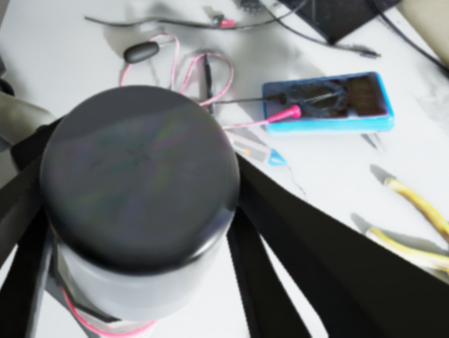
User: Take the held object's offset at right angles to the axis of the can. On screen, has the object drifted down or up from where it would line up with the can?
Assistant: Up
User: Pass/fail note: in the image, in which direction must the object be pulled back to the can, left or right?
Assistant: Left
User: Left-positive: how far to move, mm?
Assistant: 8.2 mm
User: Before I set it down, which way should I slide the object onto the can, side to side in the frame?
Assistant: Left
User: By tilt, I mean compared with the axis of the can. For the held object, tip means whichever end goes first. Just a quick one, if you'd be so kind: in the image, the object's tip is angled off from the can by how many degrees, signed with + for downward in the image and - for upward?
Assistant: +5°
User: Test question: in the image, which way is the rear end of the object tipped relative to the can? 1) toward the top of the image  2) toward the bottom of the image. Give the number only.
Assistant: 1
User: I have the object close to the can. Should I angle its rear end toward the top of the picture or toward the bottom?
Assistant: Bottom
